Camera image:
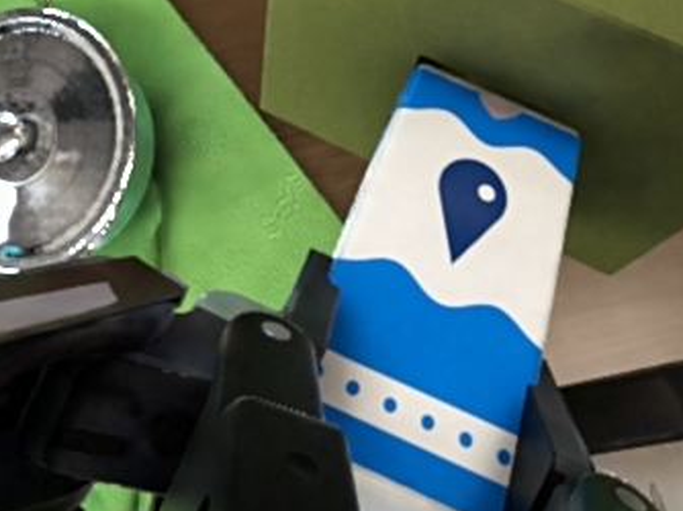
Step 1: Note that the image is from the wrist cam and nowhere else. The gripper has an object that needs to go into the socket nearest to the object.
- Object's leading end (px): (471, 133)
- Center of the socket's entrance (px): (473, 130)
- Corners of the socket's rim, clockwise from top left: (415, 50), (586, 128), (523, 198), (383, 132)
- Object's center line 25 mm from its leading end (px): (443, 225)
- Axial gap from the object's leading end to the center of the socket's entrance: 2.2 mm
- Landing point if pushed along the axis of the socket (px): (474, 126)
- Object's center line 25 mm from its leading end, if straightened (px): (435, 225)
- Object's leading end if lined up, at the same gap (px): (470, 137)
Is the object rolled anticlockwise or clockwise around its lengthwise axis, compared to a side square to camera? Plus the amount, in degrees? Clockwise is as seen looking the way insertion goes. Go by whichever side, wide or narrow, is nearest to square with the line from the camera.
9° clockwise
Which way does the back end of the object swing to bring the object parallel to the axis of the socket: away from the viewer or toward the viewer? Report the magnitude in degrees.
4° away
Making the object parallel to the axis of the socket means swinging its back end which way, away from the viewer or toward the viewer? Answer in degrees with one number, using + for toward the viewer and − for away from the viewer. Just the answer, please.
-4
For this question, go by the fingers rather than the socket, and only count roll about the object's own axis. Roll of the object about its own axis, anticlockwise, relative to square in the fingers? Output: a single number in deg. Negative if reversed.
+2
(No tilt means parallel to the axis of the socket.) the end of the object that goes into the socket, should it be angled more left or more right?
right
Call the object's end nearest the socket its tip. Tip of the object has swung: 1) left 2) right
1
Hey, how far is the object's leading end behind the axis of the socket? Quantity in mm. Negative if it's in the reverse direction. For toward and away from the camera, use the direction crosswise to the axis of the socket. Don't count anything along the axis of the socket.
-1.8
